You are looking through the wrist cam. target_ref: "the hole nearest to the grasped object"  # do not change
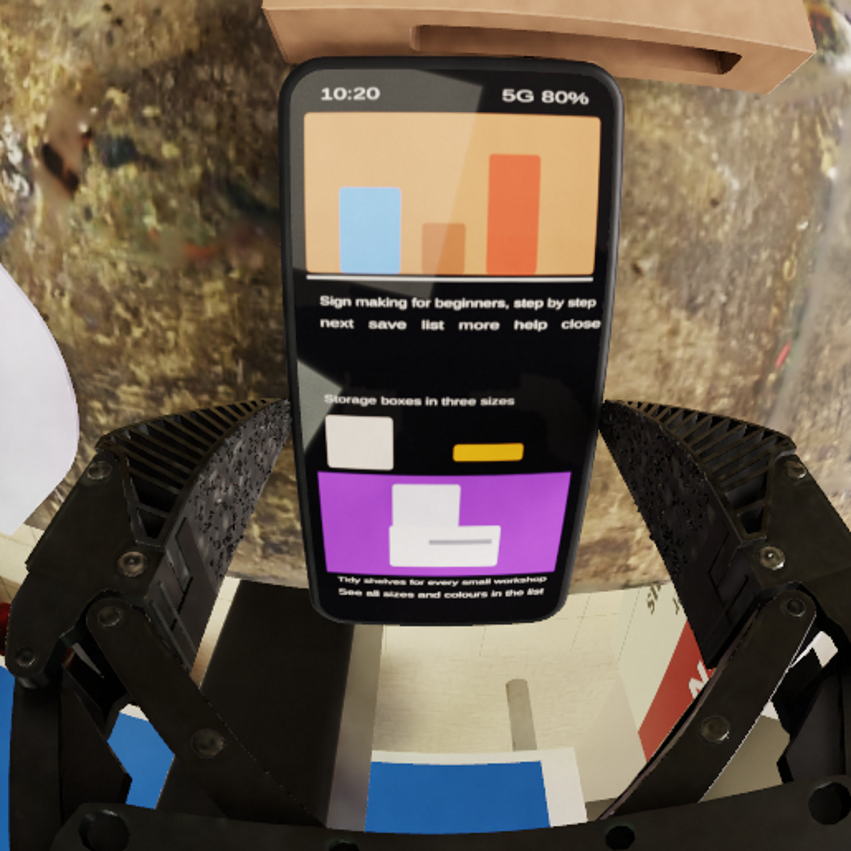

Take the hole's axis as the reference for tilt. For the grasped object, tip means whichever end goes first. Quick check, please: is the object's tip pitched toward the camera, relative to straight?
Yes
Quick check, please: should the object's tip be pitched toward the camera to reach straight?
No
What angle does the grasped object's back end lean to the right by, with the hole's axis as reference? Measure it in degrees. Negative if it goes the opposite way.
-3
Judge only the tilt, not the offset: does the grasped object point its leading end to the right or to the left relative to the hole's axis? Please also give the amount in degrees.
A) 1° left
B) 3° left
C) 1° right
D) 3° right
D
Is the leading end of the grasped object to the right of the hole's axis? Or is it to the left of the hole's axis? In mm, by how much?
Left, 31 mm
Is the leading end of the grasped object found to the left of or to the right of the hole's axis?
Left
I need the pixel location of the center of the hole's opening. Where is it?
[584, 47]
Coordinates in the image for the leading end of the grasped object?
[453, 57]
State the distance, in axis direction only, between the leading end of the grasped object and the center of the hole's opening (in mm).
4 mm
